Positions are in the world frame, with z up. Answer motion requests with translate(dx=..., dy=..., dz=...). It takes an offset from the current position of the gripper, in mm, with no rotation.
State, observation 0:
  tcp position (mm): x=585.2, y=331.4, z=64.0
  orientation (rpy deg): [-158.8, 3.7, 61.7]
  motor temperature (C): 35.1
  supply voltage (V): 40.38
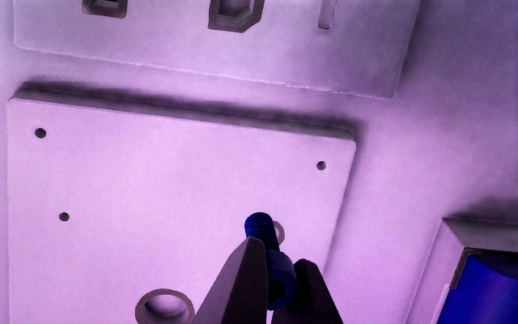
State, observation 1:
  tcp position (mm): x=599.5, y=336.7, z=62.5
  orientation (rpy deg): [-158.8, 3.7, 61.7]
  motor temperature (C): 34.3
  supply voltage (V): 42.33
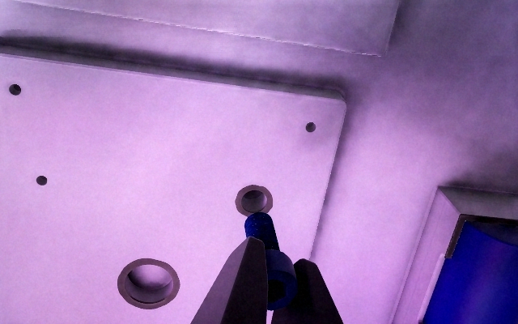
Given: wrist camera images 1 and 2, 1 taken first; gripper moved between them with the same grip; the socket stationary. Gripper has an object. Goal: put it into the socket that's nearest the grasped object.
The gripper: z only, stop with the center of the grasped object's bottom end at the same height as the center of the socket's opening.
translate(dx=0.0, dy=0.0, dz=-28.9)

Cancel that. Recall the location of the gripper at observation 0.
x=585.2, y=331.4, z=64.0
